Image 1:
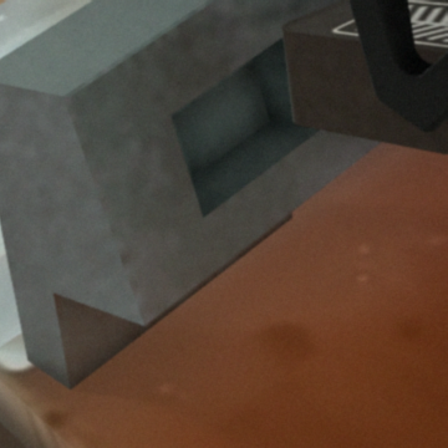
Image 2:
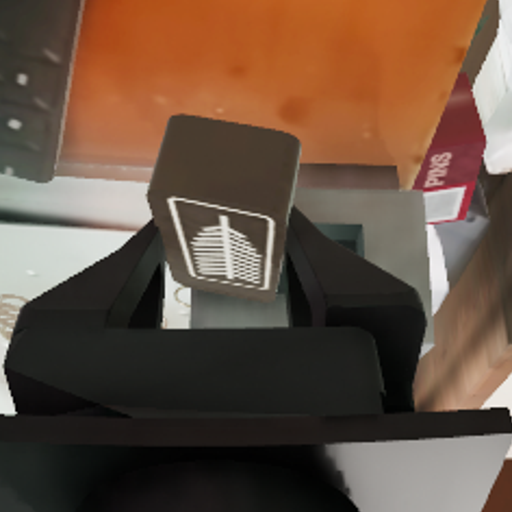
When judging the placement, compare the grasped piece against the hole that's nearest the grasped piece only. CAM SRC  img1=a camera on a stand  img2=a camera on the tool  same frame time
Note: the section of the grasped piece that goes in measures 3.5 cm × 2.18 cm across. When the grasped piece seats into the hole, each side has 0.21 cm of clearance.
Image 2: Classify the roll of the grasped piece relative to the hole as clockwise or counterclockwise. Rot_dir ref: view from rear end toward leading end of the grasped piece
Clockwise

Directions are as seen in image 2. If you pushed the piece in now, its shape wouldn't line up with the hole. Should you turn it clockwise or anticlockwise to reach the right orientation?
Turn it anticlockwise.

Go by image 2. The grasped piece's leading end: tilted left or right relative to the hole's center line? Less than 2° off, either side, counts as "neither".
neither

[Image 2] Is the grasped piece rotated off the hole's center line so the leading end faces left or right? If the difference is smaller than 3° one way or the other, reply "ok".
ok

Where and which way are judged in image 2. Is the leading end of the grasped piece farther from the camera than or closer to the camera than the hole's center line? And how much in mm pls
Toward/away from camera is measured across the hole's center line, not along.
Closer, 5.9 mm

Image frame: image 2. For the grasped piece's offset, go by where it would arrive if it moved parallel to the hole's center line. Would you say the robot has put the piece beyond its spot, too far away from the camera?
No
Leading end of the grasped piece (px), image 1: (328, 53)
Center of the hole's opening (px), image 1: (248, 123)
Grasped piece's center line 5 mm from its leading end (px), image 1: (345, 55)
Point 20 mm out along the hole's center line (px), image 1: (314, 136)
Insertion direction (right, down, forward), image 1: [-0.61, -0.19, 0.77]
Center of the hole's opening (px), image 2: (308, 257)
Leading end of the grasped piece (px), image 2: (231, 264)
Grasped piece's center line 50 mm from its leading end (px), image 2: (224, 203)
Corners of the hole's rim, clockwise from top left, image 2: (252, 221), (362, 223), (365, 294), (251, 293)
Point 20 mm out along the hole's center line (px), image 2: (313, 236)
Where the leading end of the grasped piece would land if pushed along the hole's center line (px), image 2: (231, 266)
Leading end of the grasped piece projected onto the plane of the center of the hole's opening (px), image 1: (322, 52)
